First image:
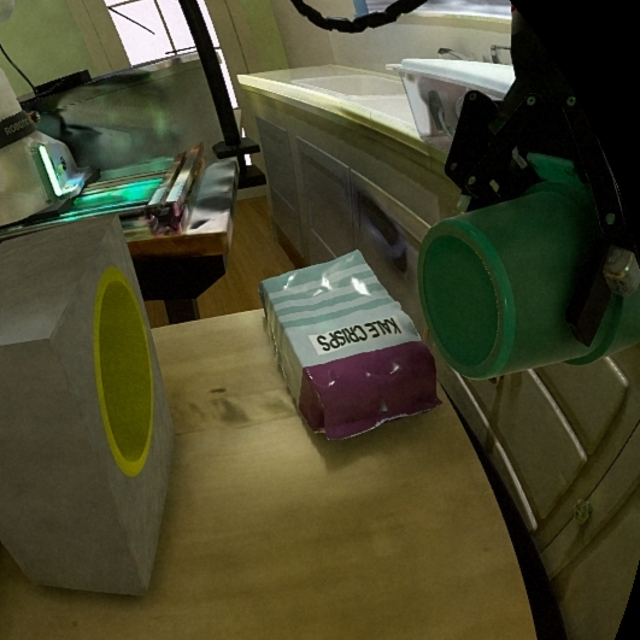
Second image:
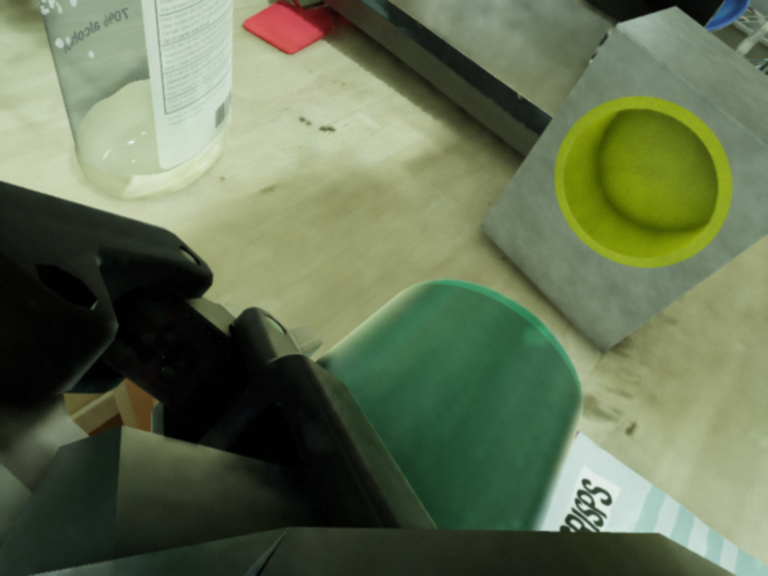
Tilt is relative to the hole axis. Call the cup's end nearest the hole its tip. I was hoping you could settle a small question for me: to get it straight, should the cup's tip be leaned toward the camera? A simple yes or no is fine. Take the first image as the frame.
No

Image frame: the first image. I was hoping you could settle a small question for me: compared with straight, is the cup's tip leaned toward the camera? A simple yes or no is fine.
Yes

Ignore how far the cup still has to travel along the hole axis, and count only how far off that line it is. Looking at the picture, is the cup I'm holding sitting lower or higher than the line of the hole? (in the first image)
higher

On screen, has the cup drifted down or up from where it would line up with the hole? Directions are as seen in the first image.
Up

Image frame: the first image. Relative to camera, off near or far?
Far

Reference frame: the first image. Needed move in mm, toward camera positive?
13.7 mm

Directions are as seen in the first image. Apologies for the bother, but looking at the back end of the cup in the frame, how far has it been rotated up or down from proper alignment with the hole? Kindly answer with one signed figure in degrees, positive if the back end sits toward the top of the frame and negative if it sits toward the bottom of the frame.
+9°

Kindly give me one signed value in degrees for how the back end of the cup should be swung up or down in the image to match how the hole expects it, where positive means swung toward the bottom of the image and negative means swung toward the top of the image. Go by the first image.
+9°
